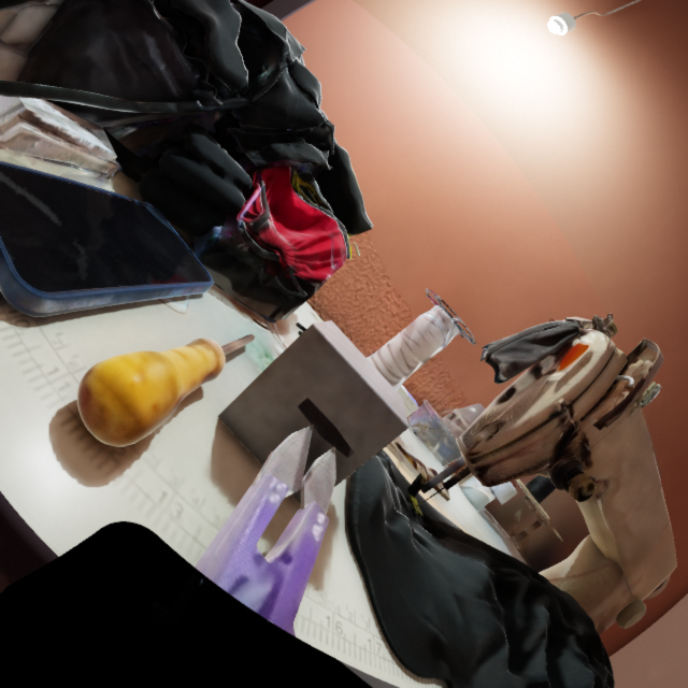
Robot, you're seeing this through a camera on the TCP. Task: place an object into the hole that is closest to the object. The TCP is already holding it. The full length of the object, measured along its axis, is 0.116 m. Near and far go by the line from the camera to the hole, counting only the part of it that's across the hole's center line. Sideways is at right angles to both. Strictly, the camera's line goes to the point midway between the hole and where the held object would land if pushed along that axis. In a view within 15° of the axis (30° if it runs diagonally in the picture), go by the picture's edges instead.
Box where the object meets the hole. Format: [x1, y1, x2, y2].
[170, 330, 460, 620]
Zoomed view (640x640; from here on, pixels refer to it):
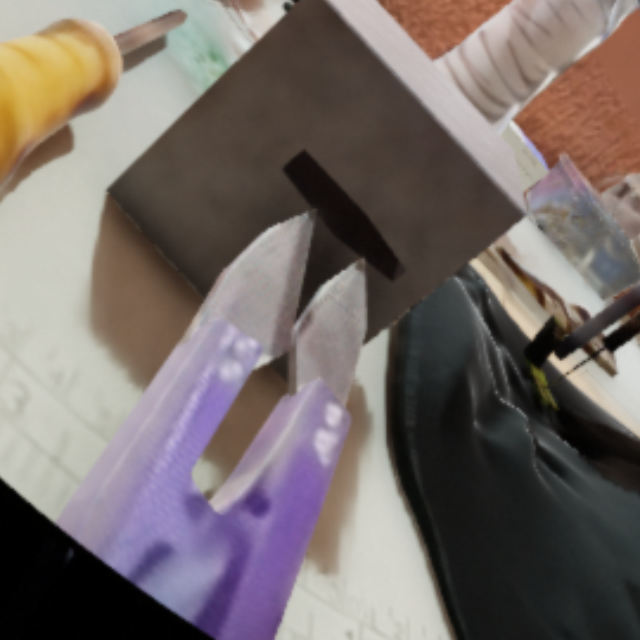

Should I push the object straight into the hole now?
Not yet. Swing the object's back end 14 degrees towards the camera, pivoting on its leading end. Then push it straight in.
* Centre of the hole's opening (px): (345, 219)
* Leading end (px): (338, 234)
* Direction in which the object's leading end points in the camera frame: [0.21, -0.30, 0.93]
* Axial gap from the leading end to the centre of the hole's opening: 9 mm
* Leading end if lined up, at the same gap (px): (337, 236)
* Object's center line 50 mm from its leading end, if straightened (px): (267, 373)
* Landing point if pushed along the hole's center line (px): (346, 218)
